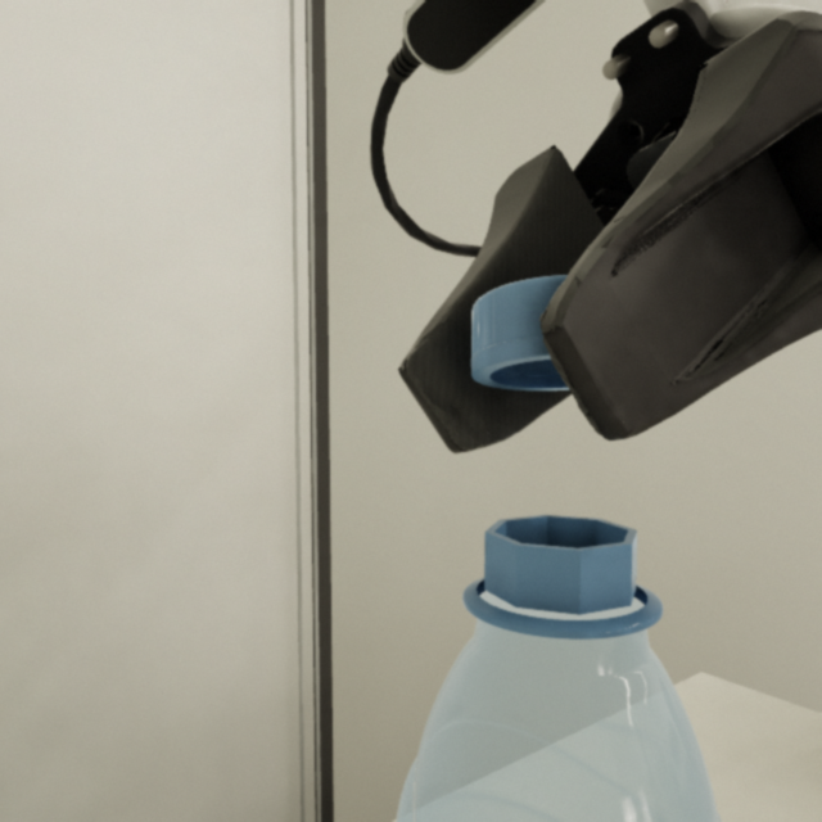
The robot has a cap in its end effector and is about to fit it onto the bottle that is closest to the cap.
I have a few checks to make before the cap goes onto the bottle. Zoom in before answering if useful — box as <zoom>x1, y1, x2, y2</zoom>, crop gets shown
<zoom>410, 330, 680, 600</zoom>
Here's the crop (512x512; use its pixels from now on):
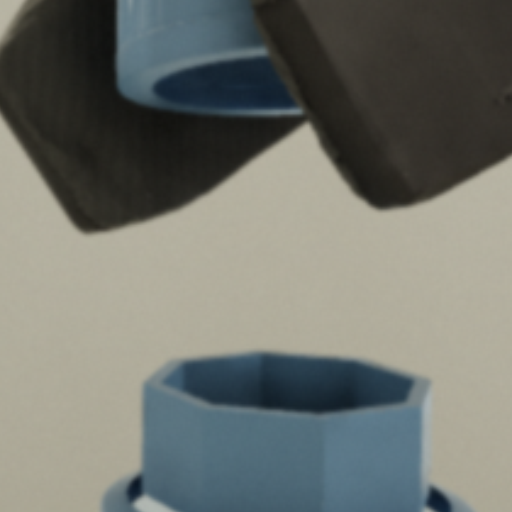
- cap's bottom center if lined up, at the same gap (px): (291, 87)
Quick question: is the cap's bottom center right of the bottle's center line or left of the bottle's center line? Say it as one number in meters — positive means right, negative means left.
0.000
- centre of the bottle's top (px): (287, 381)
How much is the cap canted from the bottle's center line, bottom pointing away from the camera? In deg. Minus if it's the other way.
-14
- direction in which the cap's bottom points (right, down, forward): [0.01, 0.99, -0.16]
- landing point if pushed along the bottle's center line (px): (284, 362)
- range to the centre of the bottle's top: 13.5 cm
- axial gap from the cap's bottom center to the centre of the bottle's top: 0.026 m
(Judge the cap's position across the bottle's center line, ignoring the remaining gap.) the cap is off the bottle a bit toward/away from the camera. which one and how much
away, 8 mm
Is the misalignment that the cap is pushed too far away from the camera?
Yes
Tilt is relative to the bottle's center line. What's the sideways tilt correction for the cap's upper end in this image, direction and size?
Right, 3°
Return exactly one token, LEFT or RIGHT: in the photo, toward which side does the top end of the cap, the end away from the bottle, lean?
LEFT
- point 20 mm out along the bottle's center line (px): (290, 154)
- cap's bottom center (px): (288, 84)
